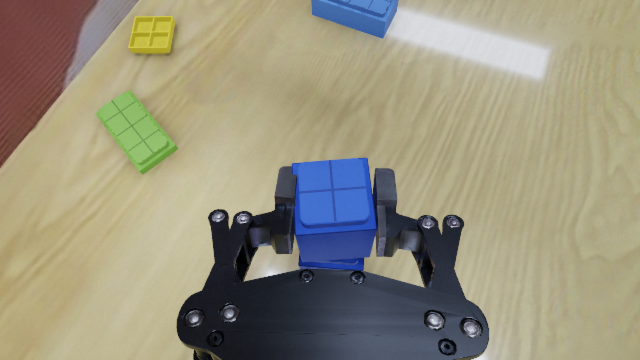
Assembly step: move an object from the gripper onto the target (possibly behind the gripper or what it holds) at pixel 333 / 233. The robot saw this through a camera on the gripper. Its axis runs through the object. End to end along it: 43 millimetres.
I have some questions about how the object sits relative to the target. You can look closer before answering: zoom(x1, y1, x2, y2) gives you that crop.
zoom(250, 180, 380, 310)
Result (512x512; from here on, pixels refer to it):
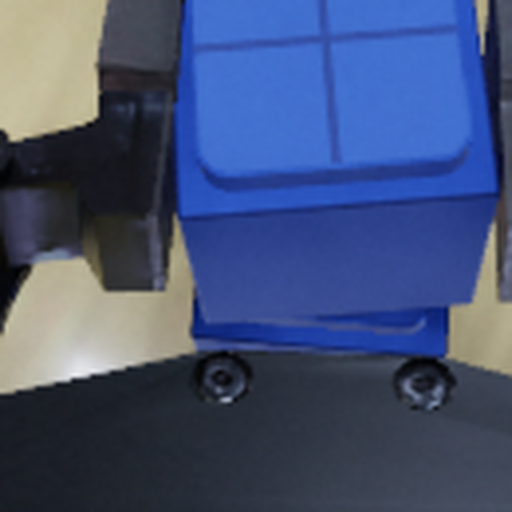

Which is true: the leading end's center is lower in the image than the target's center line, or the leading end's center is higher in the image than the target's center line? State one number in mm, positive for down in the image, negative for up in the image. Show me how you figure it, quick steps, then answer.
Leading end at (327, 186), target at (327, 211)
Gap along the axis ≈ 3.0 mm
Pushed straight on, it lands at (328, 193)
Its miss has a component of 18.3 px up in the image
Scale that way ≈ 7.99 px/mm
Offset = 18.3 / 7.99 = 2.3 mm
Answer: -2.3

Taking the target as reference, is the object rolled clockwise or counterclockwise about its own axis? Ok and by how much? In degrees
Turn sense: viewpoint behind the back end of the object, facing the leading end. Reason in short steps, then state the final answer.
Across its leading end, its midline runs from (197, 196) to (458, 176)
Matched to the target, that would run from (197, 177) to (459, 196)
So it's rolled about 9° counterclockwise
Answer: counterclockwise, 9 degrees

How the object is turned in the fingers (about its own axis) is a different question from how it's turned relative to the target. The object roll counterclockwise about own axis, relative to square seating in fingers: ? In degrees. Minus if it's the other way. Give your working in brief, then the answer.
Across its leading end, its midline runs from (197, 196) to (458, 176)
Square in the fingers, that would run from (197, 183) to (459, 189)
So it's rolled about 6° counterclockwise
Answer: 6

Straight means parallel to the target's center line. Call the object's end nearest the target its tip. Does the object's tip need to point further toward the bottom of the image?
No

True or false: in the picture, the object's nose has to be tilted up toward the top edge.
True
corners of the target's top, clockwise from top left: (227, 98), (443, 114), (432, 330), (206, 312)
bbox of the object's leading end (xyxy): [191, 57, 474, 325]
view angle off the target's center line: 14 degrees
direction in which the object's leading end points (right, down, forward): [0.03, 0.43, 0.90]
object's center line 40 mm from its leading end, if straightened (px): (325, 79)
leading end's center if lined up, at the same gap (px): (327, 205)
